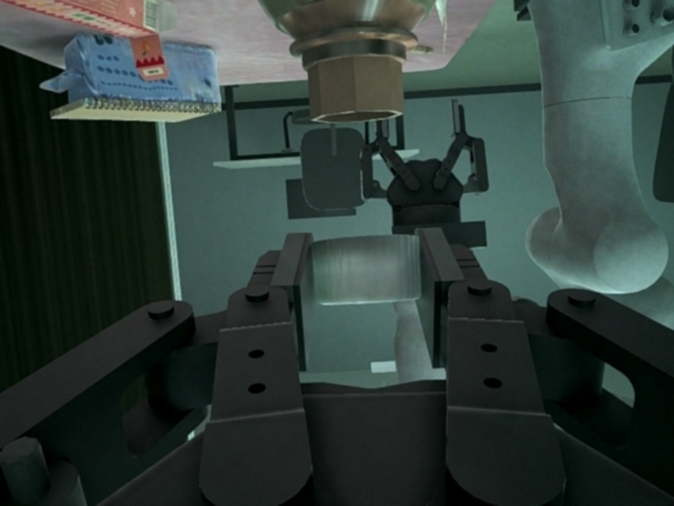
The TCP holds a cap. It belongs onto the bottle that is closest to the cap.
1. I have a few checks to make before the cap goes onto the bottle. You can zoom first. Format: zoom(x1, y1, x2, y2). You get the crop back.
zoom(250, 100, 520, 370)
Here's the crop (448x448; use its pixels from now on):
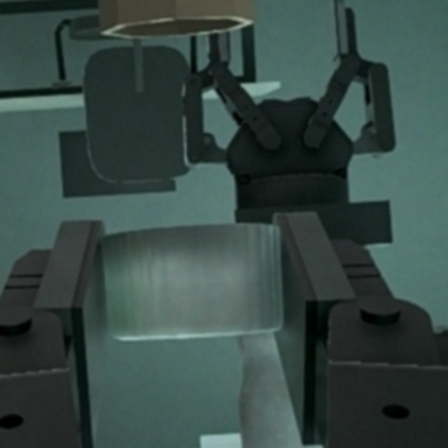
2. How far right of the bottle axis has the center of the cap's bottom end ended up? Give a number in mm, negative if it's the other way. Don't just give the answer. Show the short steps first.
Leading end at [190, 232], bottle at [178, 28]
Gap along the axis ≈ 31.7 mm
Pushed straight on, it lands at [179, 31]
Its miss has a component of 1.5 px right
Scale that way ≈ 6.47 px/mm
Offset = 1.5 / 6.47 = 0.2 mm
Final answer: +0.2
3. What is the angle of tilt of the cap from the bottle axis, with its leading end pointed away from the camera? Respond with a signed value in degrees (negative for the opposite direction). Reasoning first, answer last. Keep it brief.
If it were straight, the cap would be seen about 95° from end-on
It's seen about 86° from end-on
Its rear end leans 95 - 86 = 9° towards the camera, so its leading end points away from the camera
Final answer: +9
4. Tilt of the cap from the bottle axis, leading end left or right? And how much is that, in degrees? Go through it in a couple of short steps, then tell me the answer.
Leading end at [190, 232]
10 mm back along its center line: [194, 294]
If it were straight, that would be at [194, 293]
The difference has a component of 0.0 px right
At about 6.2 px/mm, that's 0.0 / 6.2 = 0.0 mm
Its rear end leans asin(0.0 / 10) = 0° that way
Final answer: 0°
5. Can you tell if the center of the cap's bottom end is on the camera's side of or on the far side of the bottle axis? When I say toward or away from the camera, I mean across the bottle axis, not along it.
Far side
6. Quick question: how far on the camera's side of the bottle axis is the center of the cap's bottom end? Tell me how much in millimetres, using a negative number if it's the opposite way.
-5.0
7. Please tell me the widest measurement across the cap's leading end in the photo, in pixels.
178 px
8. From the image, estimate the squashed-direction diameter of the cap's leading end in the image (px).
14 px
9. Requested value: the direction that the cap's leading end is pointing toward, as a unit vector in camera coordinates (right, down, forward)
[-0.05, -1.00, 0.06]
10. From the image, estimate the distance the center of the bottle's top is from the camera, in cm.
14.8 cm
